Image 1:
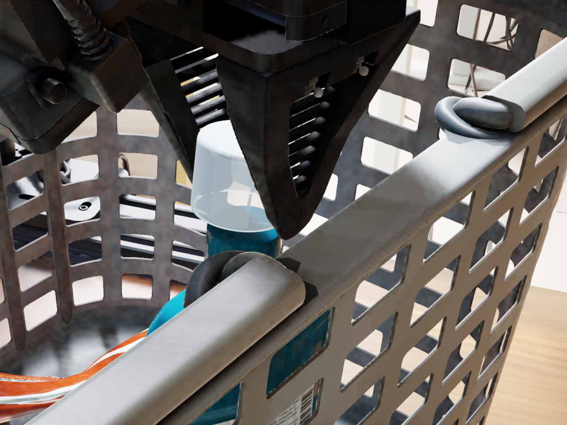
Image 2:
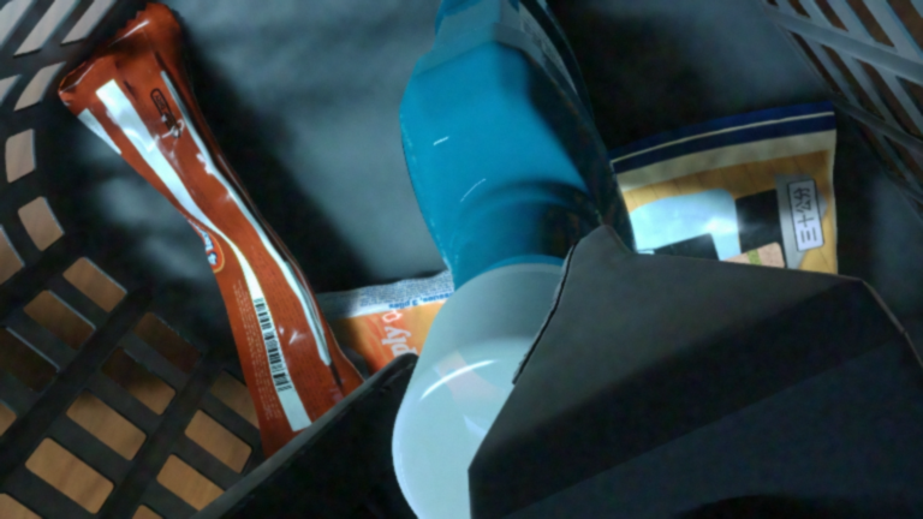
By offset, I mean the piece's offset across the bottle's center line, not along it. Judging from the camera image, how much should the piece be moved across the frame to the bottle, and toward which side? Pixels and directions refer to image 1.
2.3 mm toward the right
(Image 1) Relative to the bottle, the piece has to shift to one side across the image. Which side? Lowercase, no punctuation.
right
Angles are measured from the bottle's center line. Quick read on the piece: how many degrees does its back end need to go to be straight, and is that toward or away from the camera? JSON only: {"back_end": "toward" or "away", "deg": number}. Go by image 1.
{"back_end": "toward", "deg": 5.1}
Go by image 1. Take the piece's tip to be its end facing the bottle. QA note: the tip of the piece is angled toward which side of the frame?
Left
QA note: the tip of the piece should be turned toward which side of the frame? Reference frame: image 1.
Right
